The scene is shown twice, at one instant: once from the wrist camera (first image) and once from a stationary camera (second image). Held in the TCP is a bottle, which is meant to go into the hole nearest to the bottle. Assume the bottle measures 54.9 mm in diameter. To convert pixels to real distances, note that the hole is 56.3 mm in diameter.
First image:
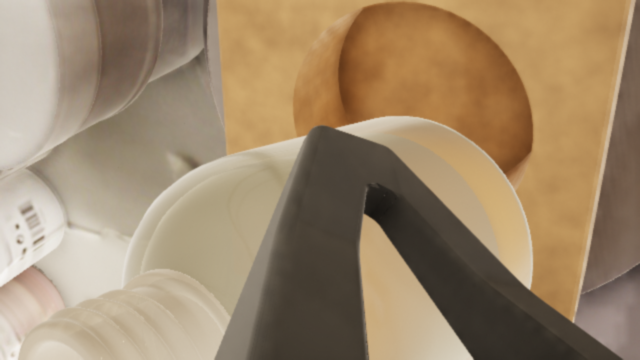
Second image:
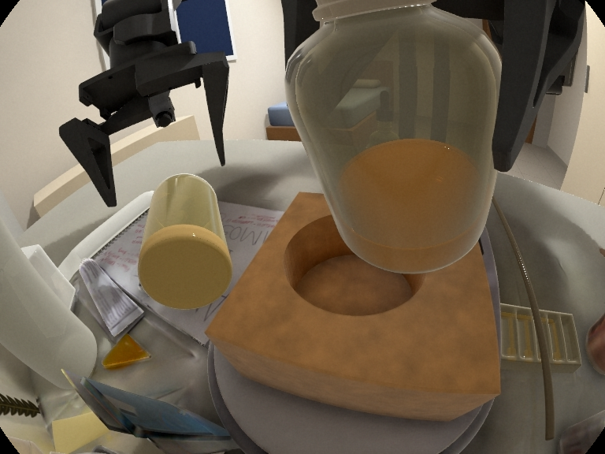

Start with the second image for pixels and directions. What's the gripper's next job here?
Tilt the bottle's rear end 10° to the right and 14° further from the camera, pivoting on its leading end. Move the bottle 18.9 mm to the left and 8.3 mm nearer to the camera. Then slide it straight in.
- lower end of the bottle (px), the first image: (416, 239)
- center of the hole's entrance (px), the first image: (405, 126)
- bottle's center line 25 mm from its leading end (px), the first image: (349, 274)
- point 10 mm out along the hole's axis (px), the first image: (390, 142)
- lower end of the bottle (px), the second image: (410, 210)
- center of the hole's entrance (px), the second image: (356, 253)
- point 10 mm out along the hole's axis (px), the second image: (356, 232)
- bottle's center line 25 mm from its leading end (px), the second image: (406, 153)
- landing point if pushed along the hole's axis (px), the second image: (404, 244)
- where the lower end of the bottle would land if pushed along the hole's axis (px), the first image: (437, 206)
